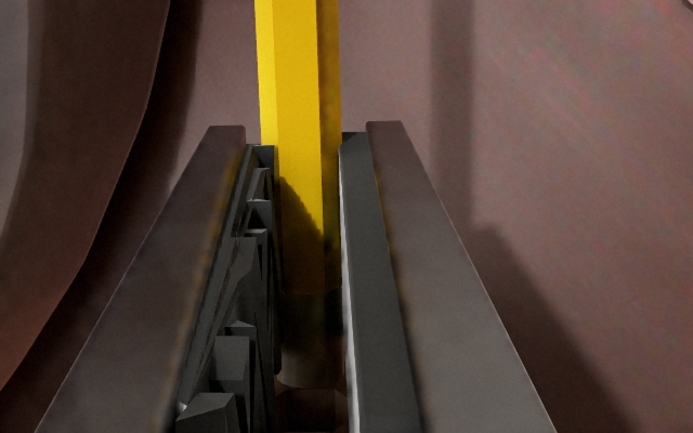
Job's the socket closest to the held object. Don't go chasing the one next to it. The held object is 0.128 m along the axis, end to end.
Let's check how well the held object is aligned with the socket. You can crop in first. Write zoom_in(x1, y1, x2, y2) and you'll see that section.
zoom_in(140, 13, 560, 433)
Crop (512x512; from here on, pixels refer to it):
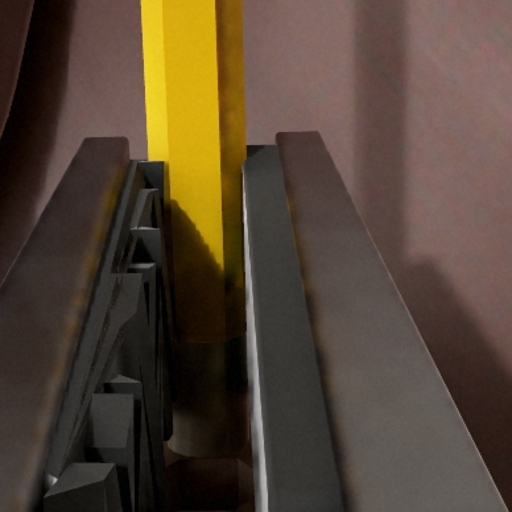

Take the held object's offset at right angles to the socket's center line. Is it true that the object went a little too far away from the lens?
Yes

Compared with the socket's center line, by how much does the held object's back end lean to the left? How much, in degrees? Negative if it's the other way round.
0
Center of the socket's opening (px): (205, 483)
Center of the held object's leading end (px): (208, 440)
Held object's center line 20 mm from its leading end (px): (199, 213)
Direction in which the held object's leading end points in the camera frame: [0.03, 0.98, 0.21]
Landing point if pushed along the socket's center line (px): (208, 461)
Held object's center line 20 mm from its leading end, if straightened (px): (201, 214)
